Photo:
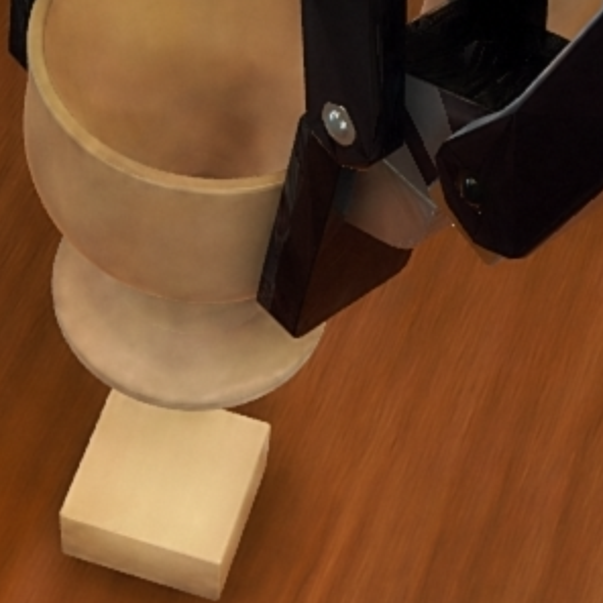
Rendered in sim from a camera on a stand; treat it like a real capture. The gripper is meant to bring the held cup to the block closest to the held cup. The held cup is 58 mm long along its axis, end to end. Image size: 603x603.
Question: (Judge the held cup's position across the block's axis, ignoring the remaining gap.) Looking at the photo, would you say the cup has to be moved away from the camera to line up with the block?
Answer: No
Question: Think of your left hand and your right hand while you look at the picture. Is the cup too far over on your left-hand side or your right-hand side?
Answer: It's too far over on the right-hand side.
